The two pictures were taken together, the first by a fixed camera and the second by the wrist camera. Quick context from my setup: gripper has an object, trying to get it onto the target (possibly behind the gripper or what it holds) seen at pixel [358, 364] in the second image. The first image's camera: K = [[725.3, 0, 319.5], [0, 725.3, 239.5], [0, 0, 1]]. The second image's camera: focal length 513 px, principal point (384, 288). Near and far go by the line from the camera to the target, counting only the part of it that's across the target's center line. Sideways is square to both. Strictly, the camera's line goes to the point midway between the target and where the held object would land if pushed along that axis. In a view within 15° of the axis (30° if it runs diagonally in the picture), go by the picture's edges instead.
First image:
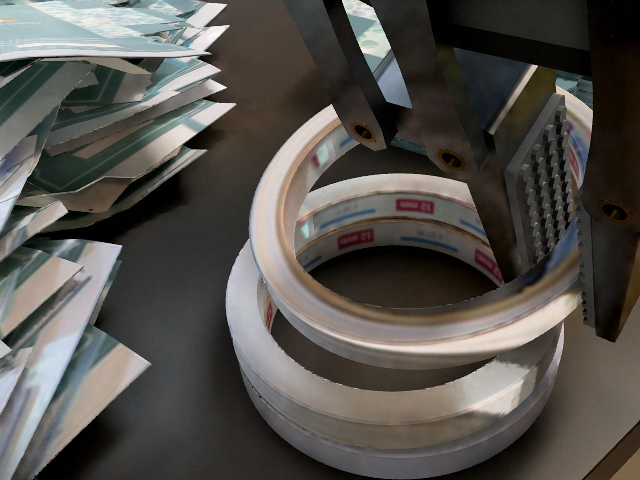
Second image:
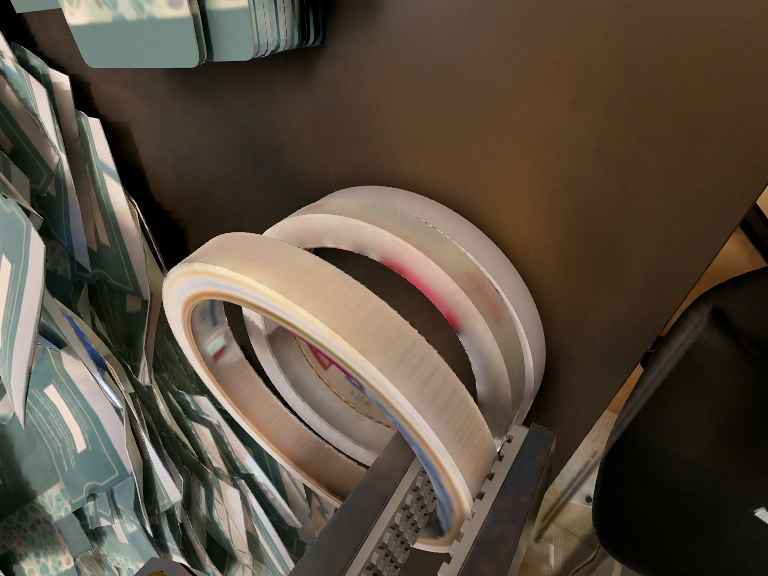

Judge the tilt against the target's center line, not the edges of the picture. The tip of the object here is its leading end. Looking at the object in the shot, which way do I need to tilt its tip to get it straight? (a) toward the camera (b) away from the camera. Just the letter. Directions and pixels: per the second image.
b
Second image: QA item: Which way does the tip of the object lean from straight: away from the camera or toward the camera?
The tip leans 11° toward the camera.
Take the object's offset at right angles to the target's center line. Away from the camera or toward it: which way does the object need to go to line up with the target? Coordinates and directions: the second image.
away
